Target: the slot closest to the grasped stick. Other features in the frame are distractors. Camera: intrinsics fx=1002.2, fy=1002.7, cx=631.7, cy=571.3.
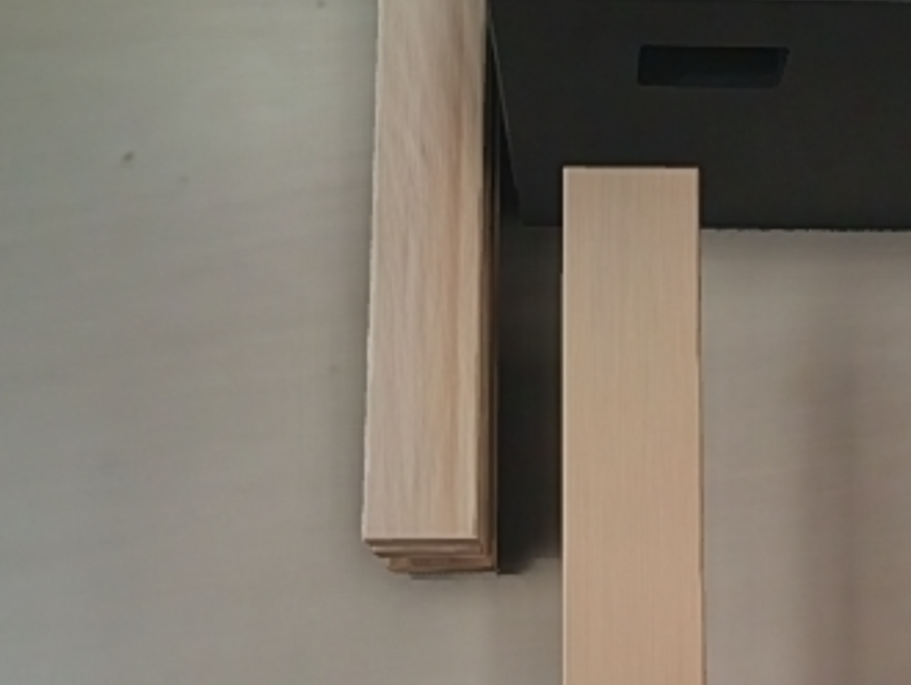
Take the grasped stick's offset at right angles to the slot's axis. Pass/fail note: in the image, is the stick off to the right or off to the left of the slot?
Off to the left

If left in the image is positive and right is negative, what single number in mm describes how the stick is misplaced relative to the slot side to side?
+10.6 mm
